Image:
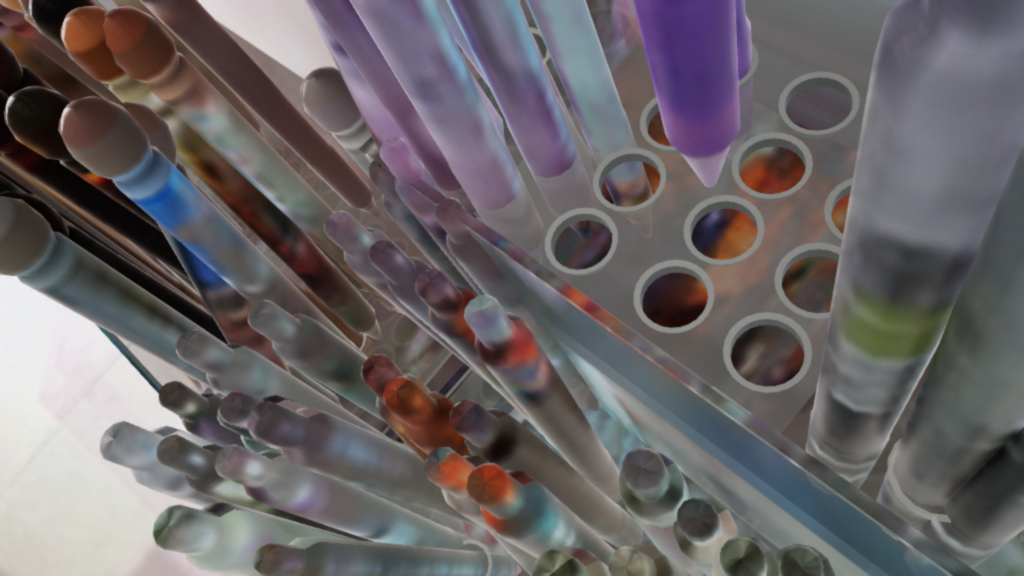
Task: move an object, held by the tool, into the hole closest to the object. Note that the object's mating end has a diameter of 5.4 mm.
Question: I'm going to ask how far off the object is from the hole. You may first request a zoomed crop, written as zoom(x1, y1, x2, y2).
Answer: zoom(550, 50, 810, 310)
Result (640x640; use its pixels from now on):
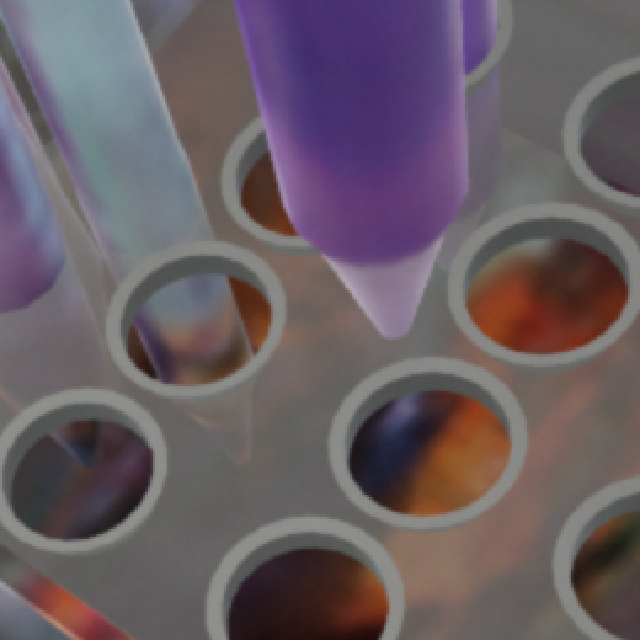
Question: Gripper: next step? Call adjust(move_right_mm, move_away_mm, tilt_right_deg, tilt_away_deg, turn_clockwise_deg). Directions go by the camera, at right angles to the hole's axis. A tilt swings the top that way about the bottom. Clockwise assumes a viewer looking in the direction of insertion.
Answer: adjust(1.0, 1.2, 0, -1, 0)
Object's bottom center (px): (395, 333)
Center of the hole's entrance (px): (426, 441)
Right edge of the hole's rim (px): (511, 428)
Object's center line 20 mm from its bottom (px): (368, 141)
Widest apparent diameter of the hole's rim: 168 px
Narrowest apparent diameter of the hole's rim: 143 px
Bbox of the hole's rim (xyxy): [343, 370, 511, 514]
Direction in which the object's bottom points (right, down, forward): [0.28, 0.42, 0.86]
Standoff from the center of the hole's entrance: 17.3 mm
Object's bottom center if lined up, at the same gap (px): (409, 315)
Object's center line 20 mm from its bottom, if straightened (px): (367, 147)
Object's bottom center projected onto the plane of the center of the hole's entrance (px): (414, 458)
